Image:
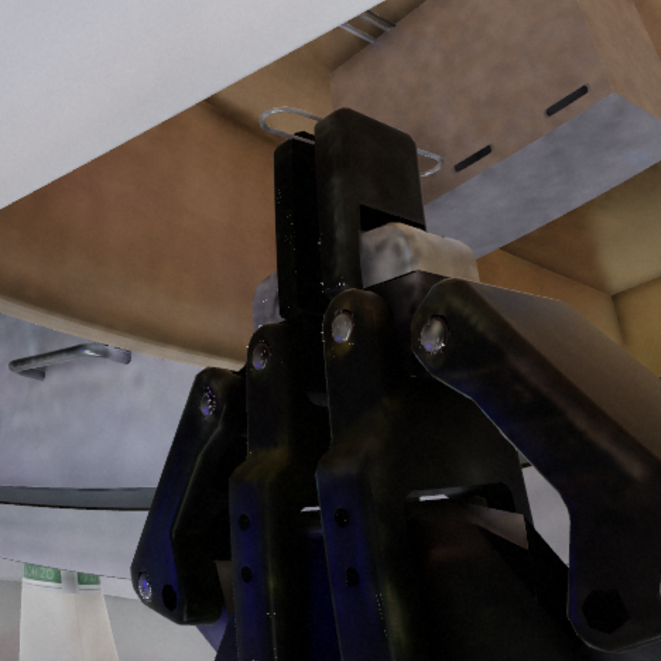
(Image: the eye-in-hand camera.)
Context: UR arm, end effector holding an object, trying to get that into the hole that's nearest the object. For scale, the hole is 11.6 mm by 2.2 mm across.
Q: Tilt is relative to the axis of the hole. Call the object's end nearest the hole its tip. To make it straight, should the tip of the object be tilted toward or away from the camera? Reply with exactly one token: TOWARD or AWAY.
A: TOWARD
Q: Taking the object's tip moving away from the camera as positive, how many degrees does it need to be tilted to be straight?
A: -2°
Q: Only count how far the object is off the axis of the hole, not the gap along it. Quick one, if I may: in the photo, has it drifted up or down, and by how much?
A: Down, 5 mm
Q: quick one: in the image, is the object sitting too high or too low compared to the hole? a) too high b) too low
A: b
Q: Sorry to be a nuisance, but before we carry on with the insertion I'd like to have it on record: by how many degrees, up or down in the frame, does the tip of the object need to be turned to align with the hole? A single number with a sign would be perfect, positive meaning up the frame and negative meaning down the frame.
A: -2°
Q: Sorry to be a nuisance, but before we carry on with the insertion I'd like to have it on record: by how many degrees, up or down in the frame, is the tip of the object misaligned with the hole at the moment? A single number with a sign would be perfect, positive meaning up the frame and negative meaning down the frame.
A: +2°
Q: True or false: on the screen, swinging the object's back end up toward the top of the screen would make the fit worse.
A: False
